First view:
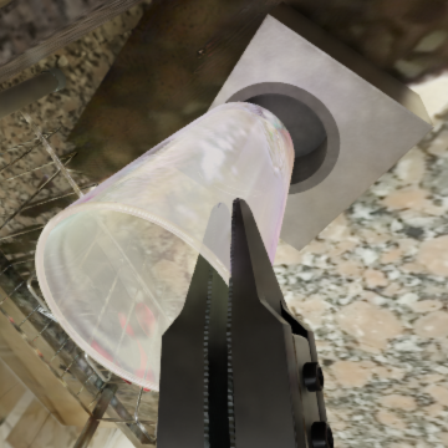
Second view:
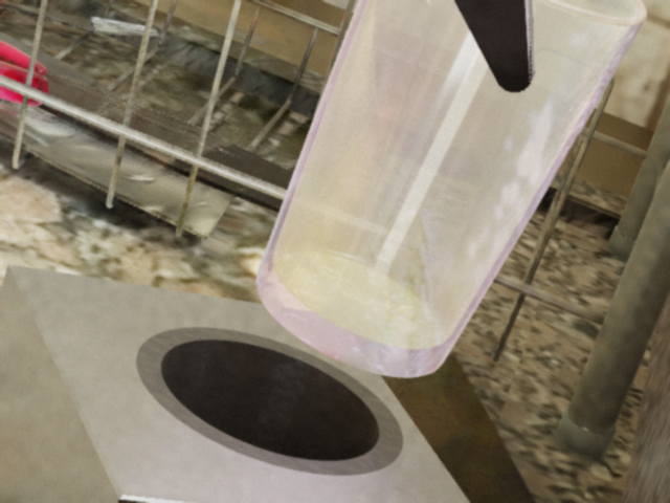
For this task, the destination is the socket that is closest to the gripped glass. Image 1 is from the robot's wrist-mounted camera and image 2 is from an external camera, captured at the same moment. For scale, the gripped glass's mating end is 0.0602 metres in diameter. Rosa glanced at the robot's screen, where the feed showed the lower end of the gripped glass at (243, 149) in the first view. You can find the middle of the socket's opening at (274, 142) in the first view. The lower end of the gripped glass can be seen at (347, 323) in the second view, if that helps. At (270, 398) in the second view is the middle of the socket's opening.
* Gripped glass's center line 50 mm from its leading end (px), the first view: (211, 197)
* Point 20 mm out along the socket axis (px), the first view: (267, 158)
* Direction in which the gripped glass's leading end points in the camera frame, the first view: [0.32, -0.37, 0.87]
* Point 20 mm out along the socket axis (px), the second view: (294, 333)
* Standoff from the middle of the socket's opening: 25.1 mm
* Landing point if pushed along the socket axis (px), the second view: (317, 403)
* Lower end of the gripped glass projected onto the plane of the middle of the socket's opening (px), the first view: (253, 129)
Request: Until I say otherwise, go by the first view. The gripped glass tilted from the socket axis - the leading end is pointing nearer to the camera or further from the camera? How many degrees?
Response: Further, 3°
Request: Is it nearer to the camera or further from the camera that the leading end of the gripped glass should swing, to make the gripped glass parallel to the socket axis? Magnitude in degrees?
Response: Nearer, 3°
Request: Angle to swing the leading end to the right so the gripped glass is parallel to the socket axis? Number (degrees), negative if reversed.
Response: -3
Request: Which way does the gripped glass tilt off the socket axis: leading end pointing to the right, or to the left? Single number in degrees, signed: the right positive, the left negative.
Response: 3
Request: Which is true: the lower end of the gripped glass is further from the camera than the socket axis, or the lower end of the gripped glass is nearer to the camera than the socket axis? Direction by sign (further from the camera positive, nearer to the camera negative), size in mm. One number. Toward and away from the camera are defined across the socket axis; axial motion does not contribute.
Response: -2.3
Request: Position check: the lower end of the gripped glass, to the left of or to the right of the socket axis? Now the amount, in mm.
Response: Left, 14.1 mm
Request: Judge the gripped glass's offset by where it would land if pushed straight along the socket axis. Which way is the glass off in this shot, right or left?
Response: It's off to the left.
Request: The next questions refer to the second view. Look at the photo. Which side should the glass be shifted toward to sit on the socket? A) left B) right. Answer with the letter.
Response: A
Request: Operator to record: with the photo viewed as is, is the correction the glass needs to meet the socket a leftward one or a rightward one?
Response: Leftward
